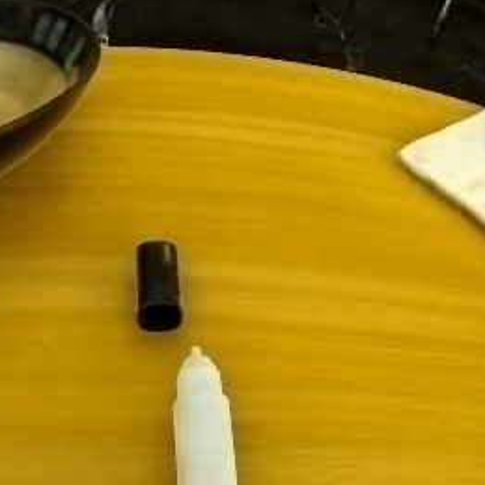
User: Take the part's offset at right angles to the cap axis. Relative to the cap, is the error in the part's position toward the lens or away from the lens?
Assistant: Toward the lens
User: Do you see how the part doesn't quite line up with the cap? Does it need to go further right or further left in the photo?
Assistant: It needs to go further left.
